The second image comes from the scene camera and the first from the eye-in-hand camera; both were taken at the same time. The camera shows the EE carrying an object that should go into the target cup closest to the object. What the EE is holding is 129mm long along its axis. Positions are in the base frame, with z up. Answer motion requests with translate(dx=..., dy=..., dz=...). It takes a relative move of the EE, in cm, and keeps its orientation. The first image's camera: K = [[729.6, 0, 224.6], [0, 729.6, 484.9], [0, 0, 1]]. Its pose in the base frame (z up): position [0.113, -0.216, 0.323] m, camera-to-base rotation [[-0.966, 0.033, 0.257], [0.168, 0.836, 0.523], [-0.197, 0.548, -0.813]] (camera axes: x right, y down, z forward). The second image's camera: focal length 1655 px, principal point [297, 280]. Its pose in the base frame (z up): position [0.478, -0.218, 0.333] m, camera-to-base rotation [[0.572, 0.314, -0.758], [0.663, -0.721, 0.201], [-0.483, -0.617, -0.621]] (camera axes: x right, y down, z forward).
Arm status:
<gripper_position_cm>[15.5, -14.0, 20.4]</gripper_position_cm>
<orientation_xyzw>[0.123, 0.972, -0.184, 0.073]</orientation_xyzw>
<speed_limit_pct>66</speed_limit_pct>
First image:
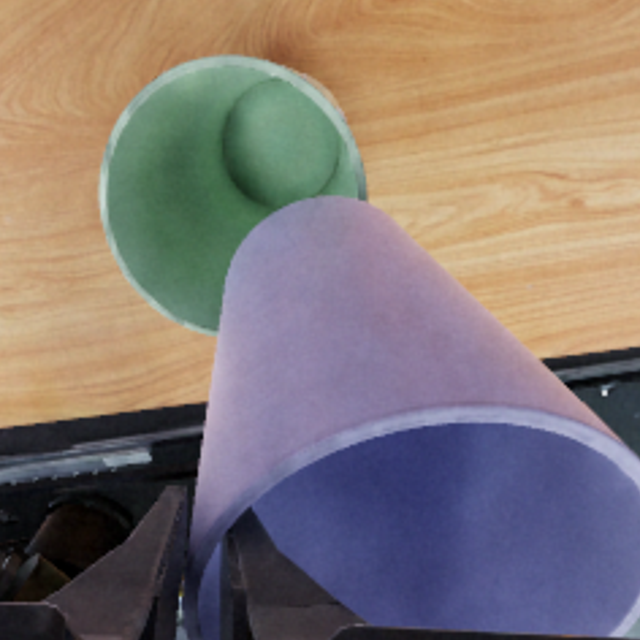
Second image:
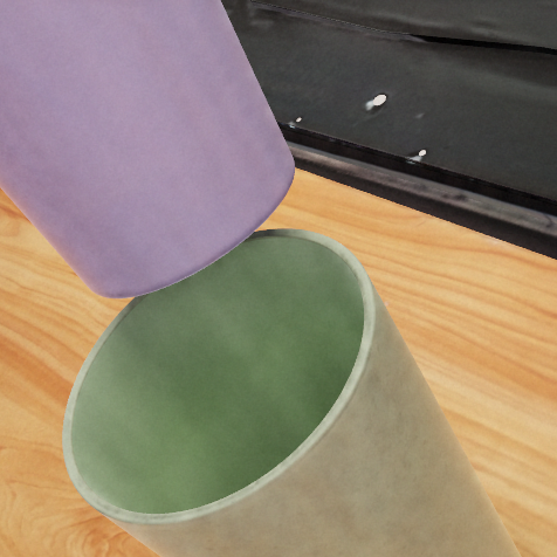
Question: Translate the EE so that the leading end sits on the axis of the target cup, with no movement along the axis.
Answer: translate(dx=2.8, dy=-2.5, dz=0.0)
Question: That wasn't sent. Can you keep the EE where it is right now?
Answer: translate(dx=0.0, dy=0.0, dz=0.0)
